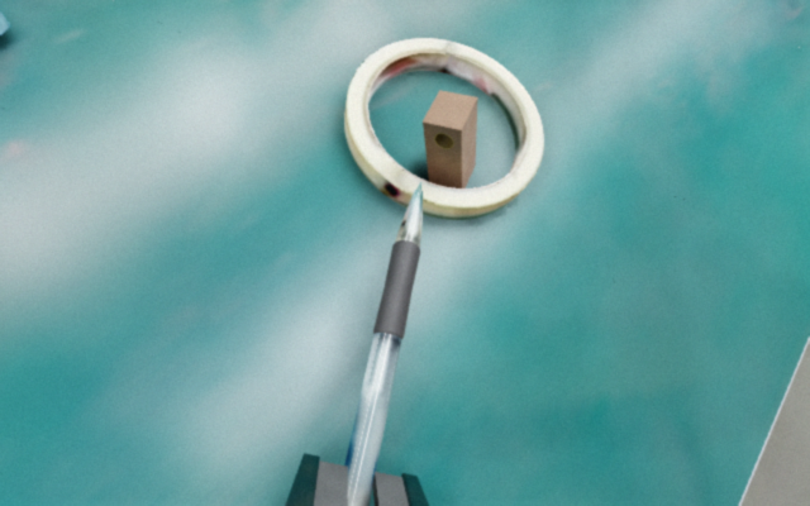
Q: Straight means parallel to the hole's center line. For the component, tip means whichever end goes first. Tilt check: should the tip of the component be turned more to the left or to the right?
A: right
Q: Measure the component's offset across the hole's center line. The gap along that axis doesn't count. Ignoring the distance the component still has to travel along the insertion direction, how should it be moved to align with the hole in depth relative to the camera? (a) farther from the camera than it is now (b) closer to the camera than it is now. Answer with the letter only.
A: a
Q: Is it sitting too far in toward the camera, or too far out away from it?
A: Too far in toward the camera
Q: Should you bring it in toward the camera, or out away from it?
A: Out away from it
